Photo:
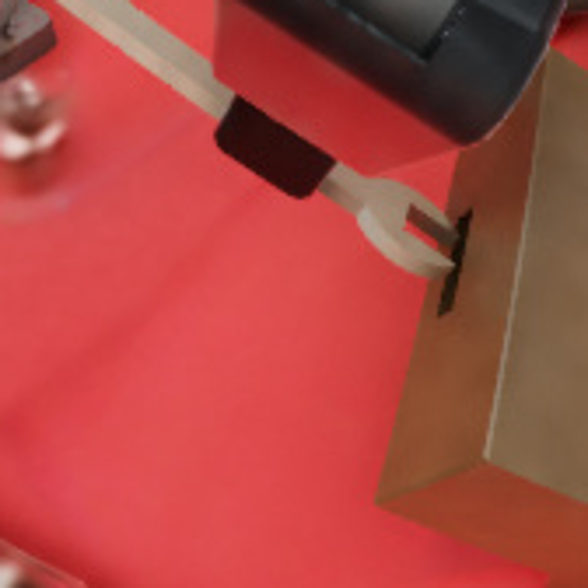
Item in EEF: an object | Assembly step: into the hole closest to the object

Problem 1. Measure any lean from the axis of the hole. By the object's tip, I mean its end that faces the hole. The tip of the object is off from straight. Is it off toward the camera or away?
toward
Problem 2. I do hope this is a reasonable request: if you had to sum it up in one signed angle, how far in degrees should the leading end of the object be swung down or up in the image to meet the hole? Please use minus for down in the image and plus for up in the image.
+5°
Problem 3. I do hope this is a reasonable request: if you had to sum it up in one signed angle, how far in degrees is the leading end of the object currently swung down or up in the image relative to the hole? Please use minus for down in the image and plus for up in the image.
-5°
